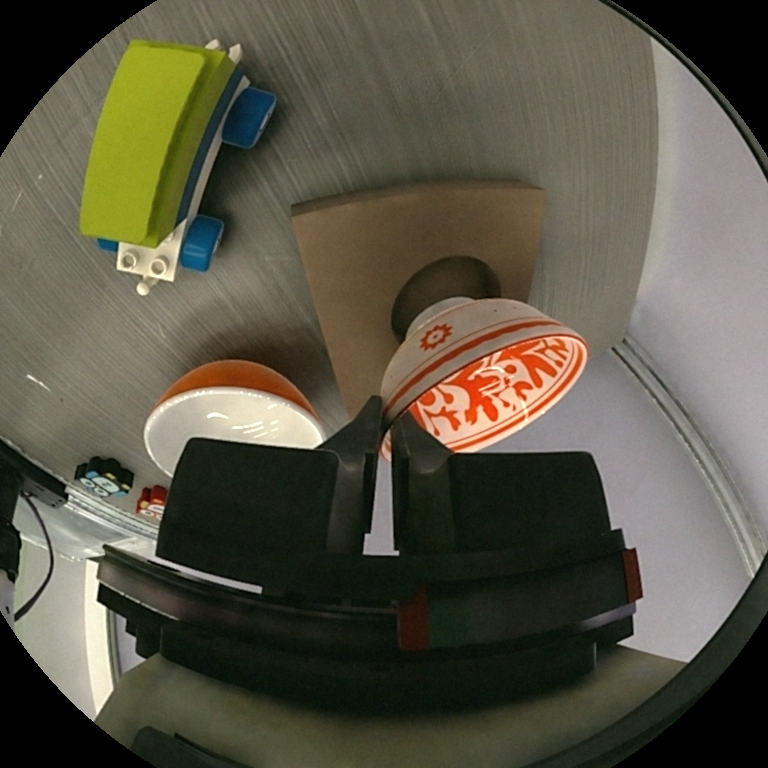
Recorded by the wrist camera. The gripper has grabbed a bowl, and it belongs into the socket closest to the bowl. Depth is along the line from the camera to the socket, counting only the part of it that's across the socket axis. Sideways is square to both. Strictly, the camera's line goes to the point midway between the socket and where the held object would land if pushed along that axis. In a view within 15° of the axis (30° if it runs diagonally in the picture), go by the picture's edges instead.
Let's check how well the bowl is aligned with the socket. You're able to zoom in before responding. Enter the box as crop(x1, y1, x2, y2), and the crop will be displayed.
crop(330, 220, 580, 470)
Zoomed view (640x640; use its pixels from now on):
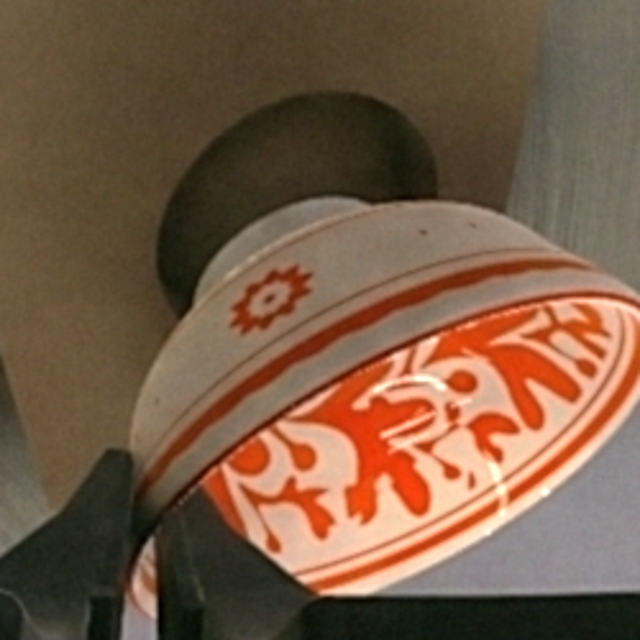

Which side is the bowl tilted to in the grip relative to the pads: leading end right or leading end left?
Left

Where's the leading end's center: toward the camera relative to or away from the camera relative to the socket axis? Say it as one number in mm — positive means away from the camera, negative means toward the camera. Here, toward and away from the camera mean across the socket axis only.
4.7

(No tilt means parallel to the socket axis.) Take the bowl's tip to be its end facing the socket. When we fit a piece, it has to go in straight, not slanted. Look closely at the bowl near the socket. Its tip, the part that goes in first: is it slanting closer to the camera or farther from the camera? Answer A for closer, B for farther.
A

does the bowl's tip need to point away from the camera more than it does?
yes
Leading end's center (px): [295, 279]
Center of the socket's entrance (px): [305, 234]
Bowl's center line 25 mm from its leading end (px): [342, 363]
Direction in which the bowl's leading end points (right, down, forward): [-0.29, -0.80, 0.52]
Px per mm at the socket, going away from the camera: 3.2
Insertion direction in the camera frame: [-0.26, -0.70, 0.66]
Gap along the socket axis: 5.5 mm
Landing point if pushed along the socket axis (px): [286, 266]
